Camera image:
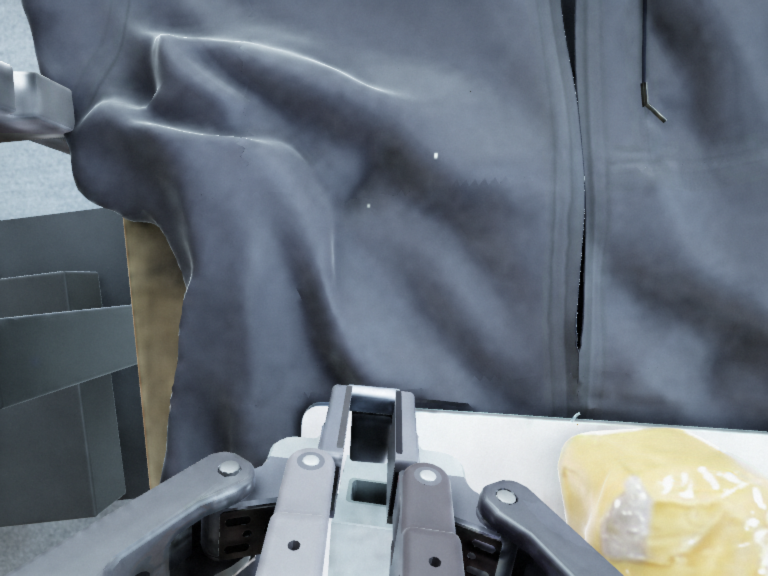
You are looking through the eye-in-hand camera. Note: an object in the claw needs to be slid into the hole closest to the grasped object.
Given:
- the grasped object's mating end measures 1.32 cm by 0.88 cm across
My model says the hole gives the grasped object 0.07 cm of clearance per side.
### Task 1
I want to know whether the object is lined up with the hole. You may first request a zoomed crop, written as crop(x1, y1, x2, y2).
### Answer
crop(280, 350, 490, 560)
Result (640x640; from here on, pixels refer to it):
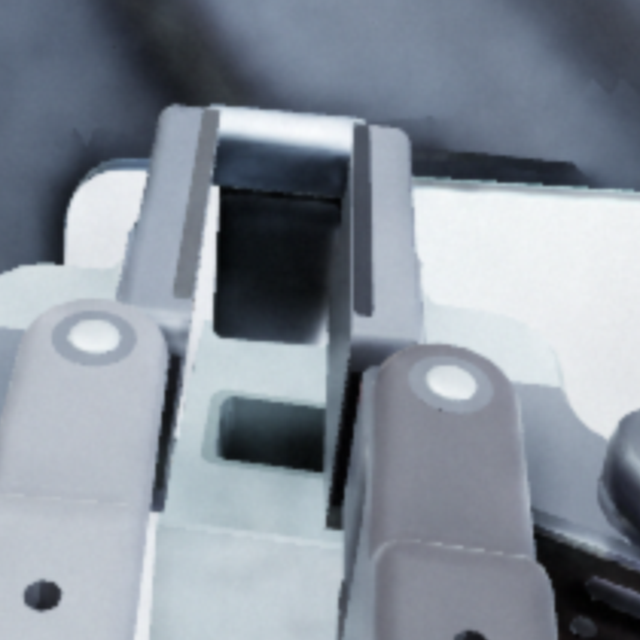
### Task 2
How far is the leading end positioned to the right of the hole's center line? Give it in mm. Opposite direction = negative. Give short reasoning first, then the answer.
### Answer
Leading end at (271, 324), hole at (279, 433)
Gap along the axis ≈ 15.4 mm
Pushed straight in, it lands at (261, 432)
Its miss has a component of 18.7 px to the left
Scale that way ≈ 8.76 px/mm
Offset = 18.7 / 8.76 = 2.1 mm
=> -2.1
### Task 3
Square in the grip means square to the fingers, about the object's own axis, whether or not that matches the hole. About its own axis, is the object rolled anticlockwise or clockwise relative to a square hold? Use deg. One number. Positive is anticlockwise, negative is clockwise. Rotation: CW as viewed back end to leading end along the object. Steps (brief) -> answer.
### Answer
Across its leading end, its midline runs from (212, 319) to (330, 329)
Square in the fingers, that would run from (212, 319) to (330, 328)
So it's rolled about 1° clockwise
=> -1
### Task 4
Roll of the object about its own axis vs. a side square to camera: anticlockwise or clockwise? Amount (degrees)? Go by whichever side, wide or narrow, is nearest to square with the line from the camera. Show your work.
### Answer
Across its leading end, its midline runs from (212, 319) to (330, 329)
Square to the camera, that would run from (212, 319) to (330, 329)
So it's rolled about 0°
=> 0°
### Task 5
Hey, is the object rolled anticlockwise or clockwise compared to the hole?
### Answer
Anticlockwise
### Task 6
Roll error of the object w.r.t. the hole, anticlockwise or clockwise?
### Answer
Anticlockwise
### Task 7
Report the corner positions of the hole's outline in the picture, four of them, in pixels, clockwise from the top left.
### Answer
(223, 394), (346, 410), (339, 475), (210, 458)
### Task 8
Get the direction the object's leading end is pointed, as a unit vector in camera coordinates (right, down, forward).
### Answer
[-0.08, 0.94, 0.34]
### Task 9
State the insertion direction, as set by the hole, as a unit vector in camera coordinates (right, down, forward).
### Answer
[-0.09, 0.92, 0.38]
